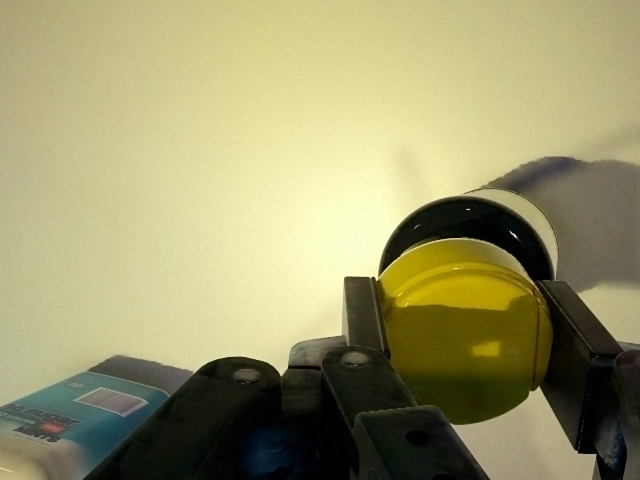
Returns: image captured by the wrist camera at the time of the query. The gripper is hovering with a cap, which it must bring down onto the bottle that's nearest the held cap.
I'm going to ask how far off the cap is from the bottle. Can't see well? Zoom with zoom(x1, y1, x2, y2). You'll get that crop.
zoom(320, 160, 630, 470)
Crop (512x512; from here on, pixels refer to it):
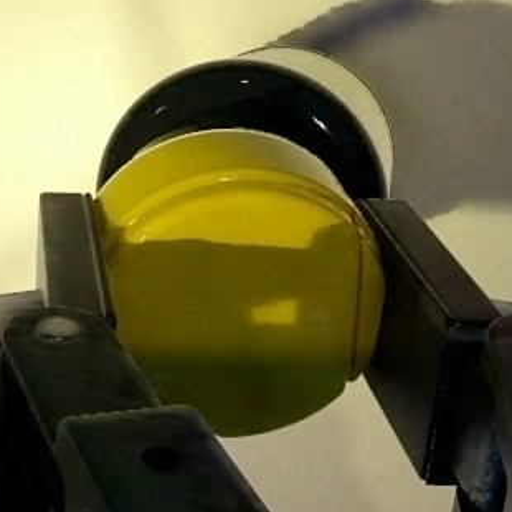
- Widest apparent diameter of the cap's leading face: 283 px
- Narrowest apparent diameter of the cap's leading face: 234 px
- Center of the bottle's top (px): (210, 232)

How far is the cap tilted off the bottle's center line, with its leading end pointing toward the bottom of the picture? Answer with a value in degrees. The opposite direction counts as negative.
-21

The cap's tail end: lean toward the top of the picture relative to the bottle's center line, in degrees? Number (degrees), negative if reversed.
-21

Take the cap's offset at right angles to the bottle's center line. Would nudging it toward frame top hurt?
No
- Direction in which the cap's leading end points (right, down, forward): [-0.02, -0.45, 0.89]

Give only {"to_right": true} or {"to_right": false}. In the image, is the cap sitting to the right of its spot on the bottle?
{"to_right": true}

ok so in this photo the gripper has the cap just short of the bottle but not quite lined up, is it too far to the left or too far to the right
too far to the right
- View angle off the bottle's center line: 14°

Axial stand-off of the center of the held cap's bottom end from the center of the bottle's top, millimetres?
Unclear when looking along the axis: about 1 to 20 mm. A side view would settle it.

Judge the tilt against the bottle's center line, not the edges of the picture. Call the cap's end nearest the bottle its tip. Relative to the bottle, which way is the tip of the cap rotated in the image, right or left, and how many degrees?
Left, 19 degrees

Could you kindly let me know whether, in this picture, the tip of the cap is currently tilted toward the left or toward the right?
The tip is tilted toward the left.
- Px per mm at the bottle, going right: 6.7
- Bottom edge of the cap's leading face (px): (203, 366)
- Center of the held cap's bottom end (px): (215, 254)
